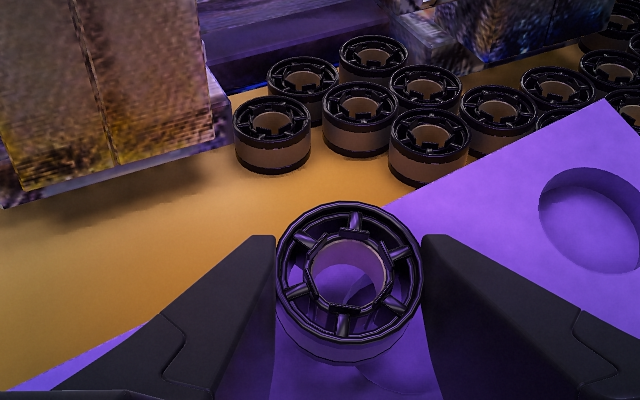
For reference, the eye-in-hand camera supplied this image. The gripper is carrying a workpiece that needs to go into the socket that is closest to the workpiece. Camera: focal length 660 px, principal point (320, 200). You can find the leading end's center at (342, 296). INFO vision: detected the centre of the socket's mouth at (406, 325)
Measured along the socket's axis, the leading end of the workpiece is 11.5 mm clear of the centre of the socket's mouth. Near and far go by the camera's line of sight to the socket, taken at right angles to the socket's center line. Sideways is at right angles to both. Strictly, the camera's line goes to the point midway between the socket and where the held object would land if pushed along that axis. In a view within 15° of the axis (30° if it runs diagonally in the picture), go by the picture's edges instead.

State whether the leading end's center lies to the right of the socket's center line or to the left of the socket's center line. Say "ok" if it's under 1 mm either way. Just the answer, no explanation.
Left

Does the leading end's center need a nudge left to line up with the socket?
No

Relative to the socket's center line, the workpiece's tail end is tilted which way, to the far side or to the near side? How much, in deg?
Near side, 1 degree

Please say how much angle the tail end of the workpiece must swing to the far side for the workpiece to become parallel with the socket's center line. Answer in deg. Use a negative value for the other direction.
1

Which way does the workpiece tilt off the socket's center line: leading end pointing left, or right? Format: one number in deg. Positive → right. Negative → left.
0

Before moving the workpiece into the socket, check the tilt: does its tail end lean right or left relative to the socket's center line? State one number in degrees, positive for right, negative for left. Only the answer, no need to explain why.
0
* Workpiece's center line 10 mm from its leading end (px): (347, 277)
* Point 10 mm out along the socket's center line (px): (416, 308)
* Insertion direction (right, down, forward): [-0.06, 0.49, 0.87]
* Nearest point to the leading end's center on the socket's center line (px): (417, 305)
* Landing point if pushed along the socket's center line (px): (337, 317)
